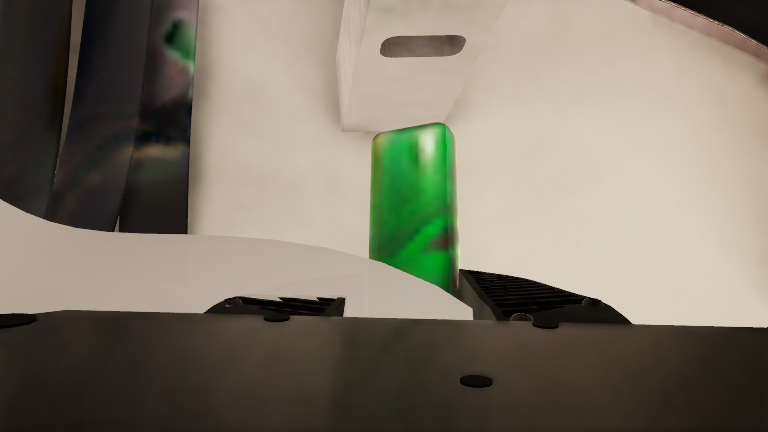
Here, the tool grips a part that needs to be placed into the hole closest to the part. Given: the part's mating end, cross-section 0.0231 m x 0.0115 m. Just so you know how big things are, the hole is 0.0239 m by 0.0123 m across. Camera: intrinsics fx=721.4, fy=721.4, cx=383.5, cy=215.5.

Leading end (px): [413, 131]
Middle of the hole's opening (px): [422, 46]
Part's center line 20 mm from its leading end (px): [412, 198]
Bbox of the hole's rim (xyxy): [380, 34, 466, 57]
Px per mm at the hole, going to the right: 3.6
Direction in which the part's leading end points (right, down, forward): [0.03, -0.92, 0.38]
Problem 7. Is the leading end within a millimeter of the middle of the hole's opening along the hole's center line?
No
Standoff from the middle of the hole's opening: 24 mm
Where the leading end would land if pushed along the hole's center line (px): [404, 54]
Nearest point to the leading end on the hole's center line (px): [432, 125]
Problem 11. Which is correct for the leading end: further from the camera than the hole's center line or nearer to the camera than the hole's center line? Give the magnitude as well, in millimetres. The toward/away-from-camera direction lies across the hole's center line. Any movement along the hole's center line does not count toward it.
3 mm further
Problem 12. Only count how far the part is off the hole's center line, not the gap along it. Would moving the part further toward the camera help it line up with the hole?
Yes
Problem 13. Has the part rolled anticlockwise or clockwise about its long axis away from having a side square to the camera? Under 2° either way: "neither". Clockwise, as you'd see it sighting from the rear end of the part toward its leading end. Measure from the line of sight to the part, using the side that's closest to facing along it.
Anticlockwise
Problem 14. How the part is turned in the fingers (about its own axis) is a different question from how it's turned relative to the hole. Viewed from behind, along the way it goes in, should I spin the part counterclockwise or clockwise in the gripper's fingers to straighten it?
clockwise
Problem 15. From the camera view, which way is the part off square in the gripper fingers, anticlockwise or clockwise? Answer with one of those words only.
anticlockwise
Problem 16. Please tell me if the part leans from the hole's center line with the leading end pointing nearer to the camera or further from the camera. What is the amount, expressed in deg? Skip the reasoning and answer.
8° further
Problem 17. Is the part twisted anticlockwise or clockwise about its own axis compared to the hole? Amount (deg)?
31° anticlockwise
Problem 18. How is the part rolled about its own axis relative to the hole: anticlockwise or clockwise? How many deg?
31° anticlockwise
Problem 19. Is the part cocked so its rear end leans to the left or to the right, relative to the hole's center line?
Left
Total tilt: 10°
